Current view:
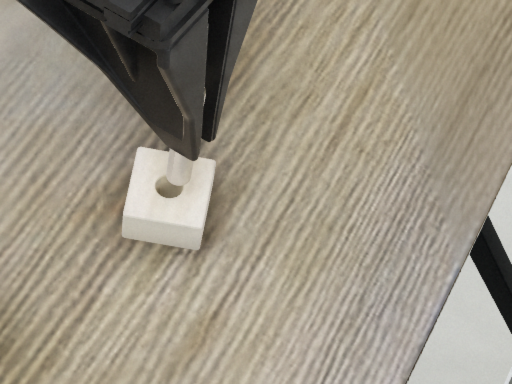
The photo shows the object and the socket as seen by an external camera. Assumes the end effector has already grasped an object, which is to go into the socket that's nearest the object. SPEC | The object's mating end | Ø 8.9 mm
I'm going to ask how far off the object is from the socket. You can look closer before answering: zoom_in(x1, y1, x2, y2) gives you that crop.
zoom_in(120, 130, 220, 230)
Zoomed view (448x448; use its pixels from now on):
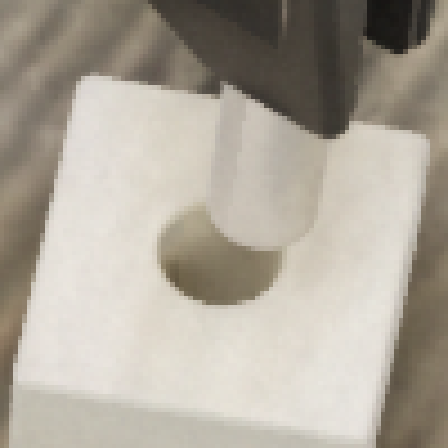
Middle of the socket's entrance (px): (220, 249)
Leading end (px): (262, 206)
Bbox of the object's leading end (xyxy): [205, 160, 318, 253]
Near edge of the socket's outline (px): (214, 301)
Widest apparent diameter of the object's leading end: 114 px
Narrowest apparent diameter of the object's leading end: 93 px
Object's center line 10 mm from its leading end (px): (272, 133)
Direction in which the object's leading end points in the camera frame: [-0.12, 0.55, 0.83]
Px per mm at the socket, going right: 12.7
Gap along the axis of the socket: 8.0 mm
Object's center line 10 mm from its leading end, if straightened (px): (270, 132)
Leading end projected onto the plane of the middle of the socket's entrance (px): (255, 264)
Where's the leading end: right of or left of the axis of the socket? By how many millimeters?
Right, 2.9 mm
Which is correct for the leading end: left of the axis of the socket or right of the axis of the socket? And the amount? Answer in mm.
Right, 2.9 mm
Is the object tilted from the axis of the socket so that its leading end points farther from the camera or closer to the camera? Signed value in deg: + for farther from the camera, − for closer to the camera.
0.6
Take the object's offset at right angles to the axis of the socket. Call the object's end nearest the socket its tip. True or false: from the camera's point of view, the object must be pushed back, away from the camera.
True
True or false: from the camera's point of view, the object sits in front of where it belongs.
True
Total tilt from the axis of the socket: 1.0 degrees
